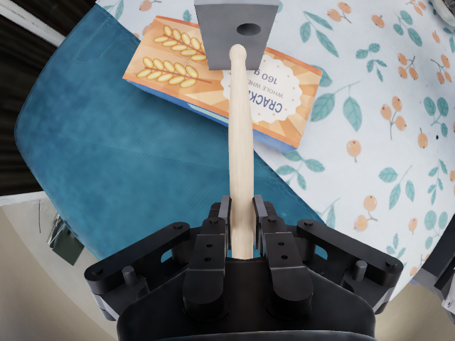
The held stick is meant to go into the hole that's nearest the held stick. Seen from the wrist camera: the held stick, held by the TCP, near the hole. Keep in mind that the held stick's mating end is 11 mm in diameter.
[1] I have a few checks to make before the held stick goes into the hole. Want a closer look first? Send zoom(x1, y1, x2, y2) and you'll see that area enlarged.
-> zoom(180, 0, 280, 100)
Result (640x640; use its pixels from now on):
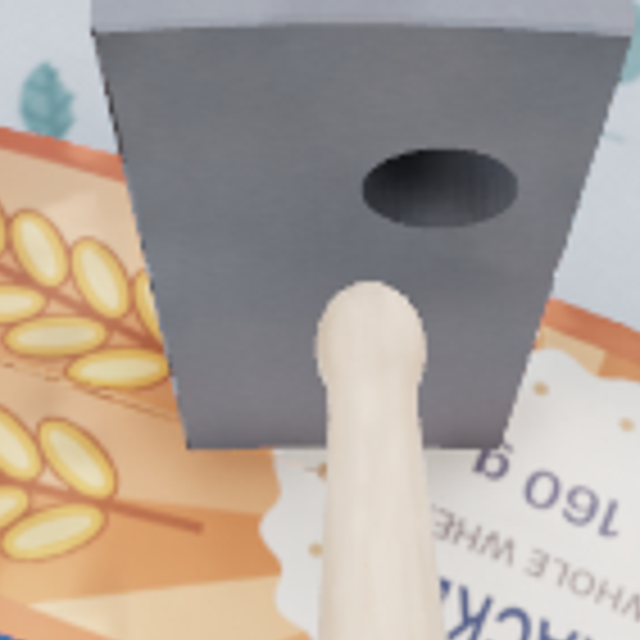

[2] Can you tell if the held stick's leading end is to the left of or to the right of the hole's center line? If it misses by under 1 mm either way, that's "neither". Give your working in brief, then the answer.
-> Leading end at (367, 284), hole at (440, 190)
Gap along the axis ≈ 12.1 mm
Pushed straight in, it lands at (365, 190)
Its miss has a component of 74.9 px to the left
Scale that way ≈ 9.52 px/mm
Offset = 74.9 / 9.52 = 7.9 mm
Answer: Left

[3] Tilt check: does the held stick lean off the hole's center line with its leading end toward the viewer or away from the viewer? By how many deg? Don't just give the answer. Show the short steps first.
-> If it were straight, the held stick would be seen about 61° from end-on
It's seen about 70° from end-on
Its tail end leans 70 - 61 = 9° away from the viewer, so its leading end points toward the viewer
Answer: 9 degrees toward

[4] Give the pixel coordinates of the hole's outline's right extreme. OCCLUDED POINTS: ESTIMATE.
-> (518, 189)

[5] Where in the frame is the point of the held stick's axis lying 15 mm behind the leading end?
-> (373, 419)

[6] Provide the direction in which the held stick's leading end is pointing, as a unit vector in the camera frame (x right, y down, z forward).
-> [-0.03, -0.98, -0.20]
